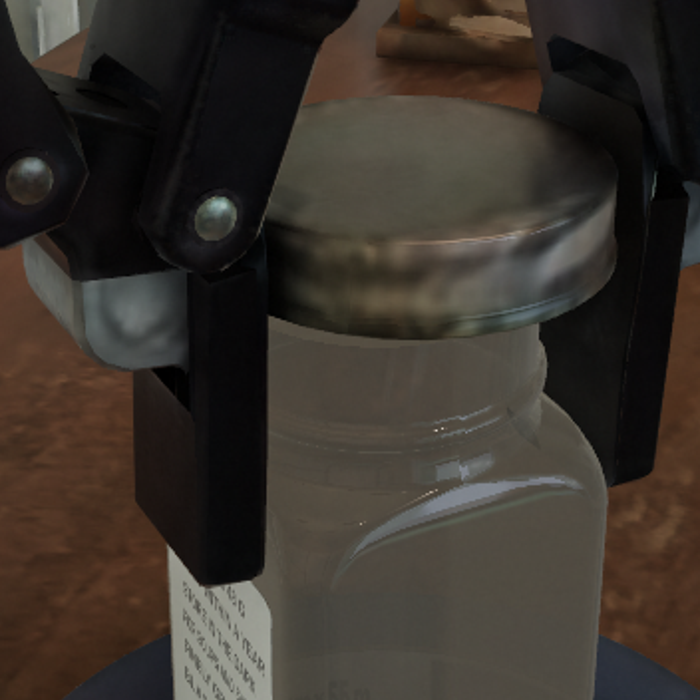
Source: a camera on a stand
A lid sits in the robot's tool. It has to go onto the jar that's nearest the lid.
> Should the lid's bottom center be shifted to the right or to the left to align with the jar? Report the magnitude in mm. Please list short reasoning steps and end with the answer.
Bottom at (407, 250), jar at (379, 271)
Gap along the axis ≈ 5.0 mm
Pushed straight on, it lands at (406, 291)
Its miss has a component of 27.7 px to the right
Scale that way ≈ 8.9 px/mm
Offset = 27.7 / 8.9 = 3.1 mm
Answer: Left, 3.1 mm
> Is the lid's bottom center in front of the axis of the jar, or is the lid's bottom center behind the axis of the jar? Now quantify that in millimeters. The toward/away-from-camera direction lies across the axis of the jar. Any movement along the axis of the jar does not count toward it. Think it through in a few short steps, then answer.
Bottom at (407, 250), jar at (379, 271)
Gap along the axis ≈ 5.0 mm
Pushed straight on, it lands at (406, 291)
Its miss has a component of 19.4 px toward the viewer
Scale that way ≈ 3.74 px/mm
Offset = 19.4 / 3.74 = 5.2 mm
Answer: In front, 5.2 mm
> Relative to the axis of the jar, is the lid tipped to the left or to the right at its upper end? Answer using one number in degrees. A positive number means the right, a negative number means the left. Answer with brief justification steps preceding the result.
Bottom at (407, 250)
10 mm back along its center line: (409, 165)
If it were straight, that would be at (409, 165)
The difference has a component of 0.5 px to the right
At about 9.33 px/mm, that's 0.5 / 9.33 = 0.1 mm
Its upper end leans asin(0.1 / 10) = 1° that way, so its bottom points to the left
Answer: 1
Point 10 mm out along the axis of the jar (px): (380, 190)
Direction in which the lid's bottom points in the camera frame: [0.01, 0.90, 0.44]
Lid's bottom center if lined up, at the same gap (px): (380, 231)
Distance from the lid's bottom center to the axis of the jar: 6.1 mm
